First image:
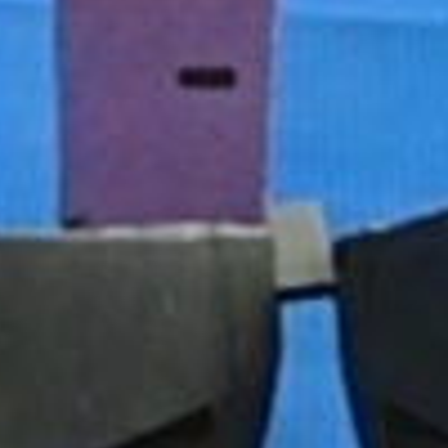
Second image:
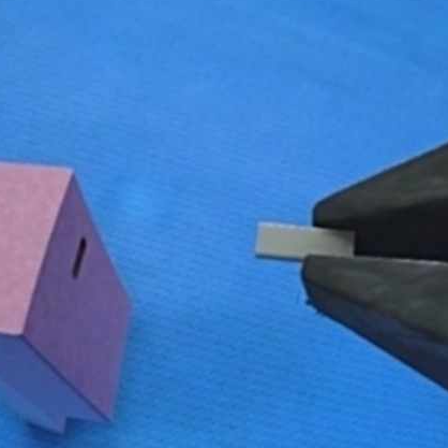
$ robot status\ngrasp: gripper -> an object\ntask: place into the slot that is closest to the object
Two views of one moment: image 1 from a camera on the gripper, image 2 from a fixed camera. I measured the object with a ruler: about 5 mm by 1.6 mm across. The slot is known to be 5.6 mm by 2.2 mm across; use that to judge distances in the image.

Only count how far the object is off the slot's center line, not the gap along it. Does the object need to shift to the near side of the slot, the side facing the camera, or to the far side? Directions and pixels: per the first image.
near

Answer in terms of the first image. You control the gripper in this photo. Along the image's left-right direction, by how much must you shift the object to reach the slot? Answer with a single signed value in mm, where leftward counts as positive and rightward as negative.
+6.0 mm

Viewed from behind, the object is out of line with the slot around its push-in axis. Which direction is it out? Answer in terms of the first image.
Counterclockwise

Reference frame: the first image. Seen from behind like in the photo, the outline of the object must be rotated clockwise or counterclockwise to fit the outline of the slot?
clockwise

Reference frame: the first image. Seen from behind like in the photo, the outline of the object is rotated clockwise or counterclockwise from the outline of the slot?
counterclockwise
